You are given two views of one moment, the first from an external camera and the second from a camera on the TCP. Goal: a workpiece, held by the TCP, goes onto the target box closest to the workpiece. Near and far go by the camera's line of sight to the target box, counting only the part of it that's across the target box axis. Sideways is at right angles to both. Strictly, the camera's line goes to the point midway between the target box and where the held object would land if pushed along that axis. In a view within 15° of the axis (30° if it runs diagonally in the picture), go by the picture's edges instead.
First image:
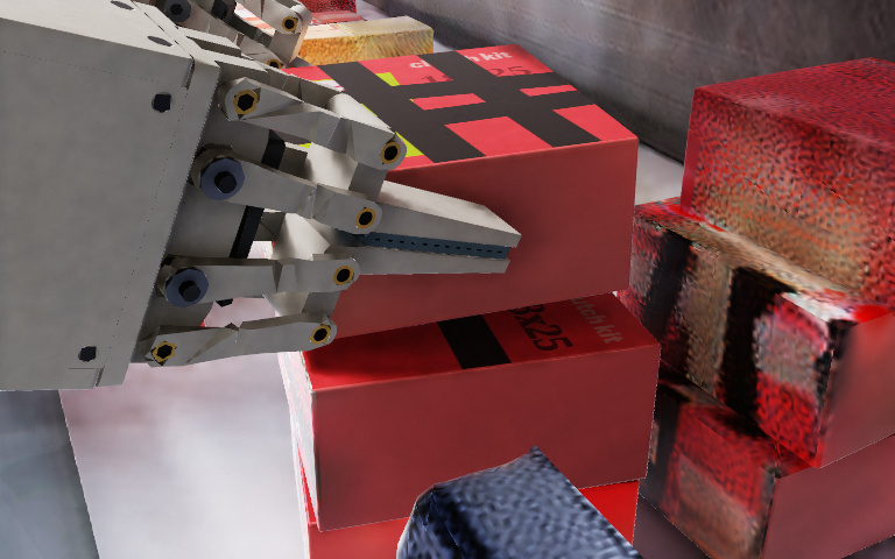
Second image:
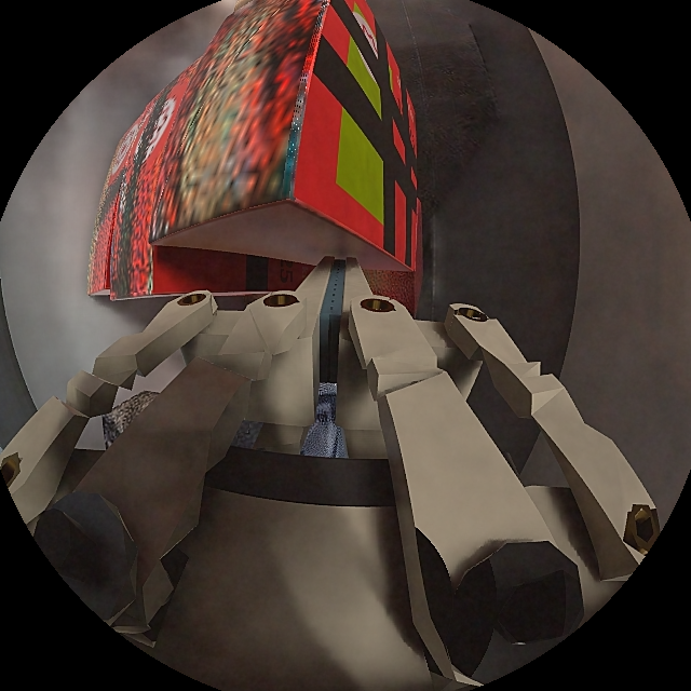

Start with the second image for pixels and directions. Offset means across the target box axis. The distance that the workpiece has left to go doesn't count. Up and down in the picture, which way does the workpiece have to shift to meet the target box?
Down

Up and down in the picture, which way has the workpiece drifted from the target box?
Up

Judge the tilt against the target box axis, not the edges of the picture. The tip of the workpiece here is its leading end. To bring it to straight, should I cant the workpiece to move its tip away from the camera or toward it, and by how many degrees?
Tip toward the camera, 3°

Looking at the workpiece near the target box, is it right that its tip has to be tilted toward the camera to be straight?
Yes

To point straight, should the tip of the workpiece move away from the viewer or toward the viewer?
toward
